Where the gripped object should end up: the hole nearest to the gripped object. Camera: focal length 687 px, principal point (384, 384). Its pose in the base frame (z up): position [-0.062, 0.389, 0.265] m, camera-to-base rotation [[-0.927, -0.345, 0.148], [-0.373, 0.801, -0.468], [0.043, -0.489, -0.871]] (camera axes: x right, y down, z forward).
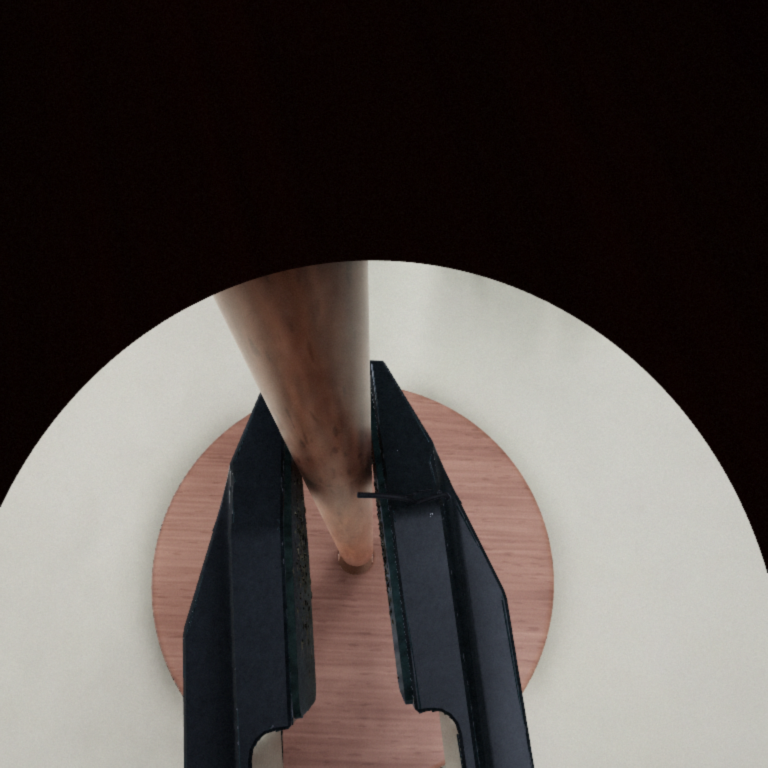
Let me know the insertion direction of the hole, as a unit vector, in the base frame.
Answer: [0.00, 0.00, -1.00]
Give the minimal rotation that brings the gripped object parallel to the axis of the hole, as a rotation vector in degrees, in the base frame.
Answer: [10, 2, 0]
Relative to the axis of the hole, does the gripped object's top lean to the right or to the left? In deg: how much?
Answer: left, 2°
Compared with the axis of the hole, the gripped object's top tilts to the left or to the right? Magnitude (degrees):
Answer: left, 2°
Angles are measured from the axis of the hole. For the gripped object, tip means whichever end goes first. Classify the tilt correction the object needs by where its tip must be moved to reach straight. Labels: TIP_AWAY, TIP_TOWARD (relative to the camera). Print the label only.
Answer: TIP_TOWARD
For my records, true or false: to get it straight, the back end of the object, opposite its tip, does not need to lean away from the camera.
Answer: False
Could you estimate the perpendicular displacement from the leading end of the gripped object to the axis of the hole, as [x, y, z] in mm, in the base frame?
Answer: [-0.3, 1.7, 0.0]
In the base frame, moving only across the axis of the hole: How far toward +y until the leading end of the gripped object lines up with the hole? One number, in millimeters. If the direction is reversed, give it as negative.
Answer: +2
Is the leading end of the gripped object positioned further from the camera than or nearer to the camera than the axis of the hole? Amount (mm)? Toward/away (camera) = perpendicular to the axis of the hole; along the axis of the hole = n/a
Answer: further, 2 mm
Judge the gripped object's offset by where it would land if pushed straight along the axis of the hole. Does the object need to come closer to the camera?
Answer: Yes.
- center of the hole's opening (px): (355, 556)
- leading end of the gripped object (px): (356, 549)
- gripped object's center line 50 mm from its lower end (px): (352, 531)
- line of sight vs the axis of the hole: 15°
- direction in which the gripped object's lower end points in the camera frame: [-0.01, 0.33, 0.94]
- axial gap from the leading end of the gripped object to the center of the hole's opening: 4 mm
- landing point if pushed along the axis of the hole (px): (356, 552)
